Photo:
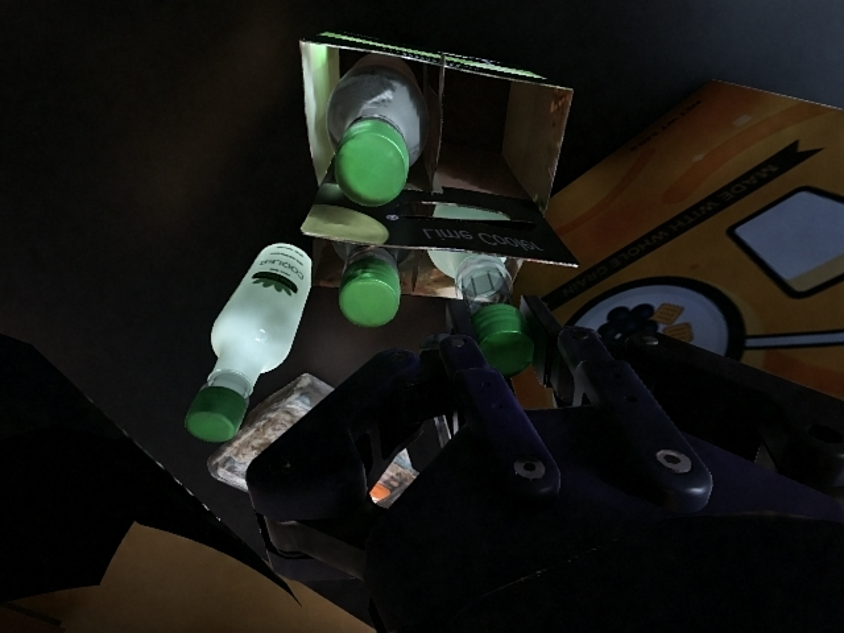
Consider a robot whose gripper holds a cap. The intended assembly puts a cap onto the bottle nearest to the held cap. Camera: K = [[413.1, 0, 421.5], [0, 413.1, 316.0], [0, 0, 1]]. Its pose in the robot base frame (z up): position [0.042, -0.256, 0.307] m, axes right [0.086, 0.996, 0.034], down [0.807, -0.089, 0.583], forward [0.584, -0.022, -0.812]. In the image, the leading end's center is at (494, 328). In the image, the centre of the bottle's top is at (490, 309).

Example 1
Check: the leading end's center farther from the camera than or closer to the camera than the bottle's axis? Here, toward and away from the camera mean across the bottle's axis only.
farther
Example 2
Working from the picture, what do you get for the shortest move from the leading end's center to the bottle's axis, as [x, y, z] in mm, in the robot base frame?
[-3.6, -0.5, 0.0]
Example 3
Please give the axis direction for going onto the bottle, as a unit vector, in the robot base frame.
[0.00, 0.00, -1.00]
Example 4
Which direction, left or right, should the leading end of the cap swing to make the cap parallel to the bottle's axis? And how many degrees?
1 degree right
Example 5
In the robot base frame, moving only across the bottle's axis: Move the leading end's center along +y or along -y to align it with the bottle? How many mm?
0.5 mm -y
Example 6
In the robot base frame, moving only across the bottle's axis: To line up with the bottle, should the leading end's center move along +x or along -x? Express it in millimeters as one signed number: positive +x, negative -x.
-3.6
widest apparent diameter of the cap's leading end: 63 px
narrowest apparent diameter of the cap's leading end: 48 px
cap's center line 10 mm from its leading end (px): (499, 344)
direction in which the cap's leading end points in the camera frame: [-0.06, -0.60, 0.80]
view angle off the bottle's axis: 36 degrees
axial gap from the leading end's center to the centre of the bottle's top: 8.4 mm
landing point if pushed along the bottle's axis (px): (491, 316)
